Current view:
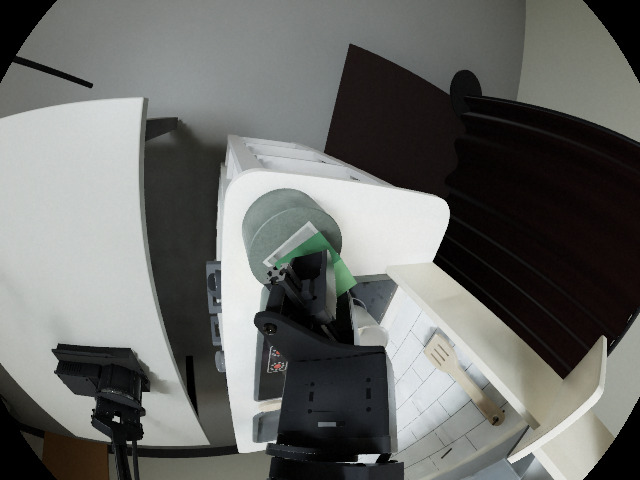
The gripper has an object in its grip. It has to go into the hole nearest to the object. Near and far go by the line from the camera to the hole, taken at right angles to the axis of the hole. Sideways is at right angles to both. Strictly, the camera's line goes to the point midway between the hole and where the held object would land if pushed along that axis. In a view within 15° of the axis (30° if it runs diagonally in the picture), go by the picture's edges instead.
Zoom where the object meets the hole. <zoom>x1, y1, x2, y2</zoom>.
<zoom>250, 190, 370, 310</zoom>
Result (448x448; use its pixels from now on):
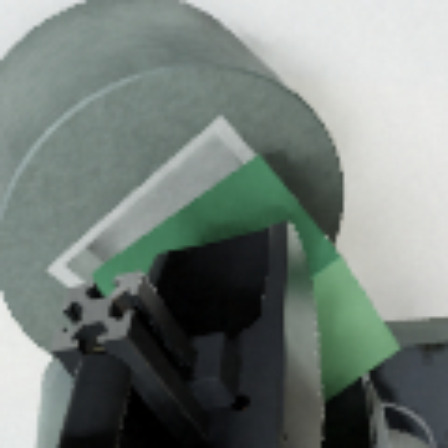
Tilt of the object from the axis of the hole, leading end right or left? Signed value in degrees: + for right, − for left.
+1
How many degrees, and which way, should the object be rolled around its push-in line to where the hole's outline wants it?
6° counterclockwise.
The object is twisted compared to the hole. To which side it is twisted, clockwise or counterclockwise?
Clockwise
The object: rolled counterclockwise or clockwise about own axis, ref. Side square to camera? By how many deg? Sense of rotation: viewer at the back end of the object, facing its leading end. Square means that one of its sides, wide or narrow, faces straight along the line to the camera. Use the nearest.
6° counterclockwise
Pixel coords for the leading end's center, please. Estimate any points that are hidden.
[208, 256]
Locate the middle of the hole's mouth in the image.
[179, 238]
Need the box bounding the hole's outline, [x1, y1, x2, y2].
[63, 132, 288, 333]
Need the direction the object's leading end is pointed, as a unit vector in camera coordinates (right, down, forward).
[-0.36, -0.46, 0.81]
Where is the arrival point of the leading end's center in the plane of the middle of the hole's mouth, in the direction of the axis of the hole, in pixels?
[191, 229]
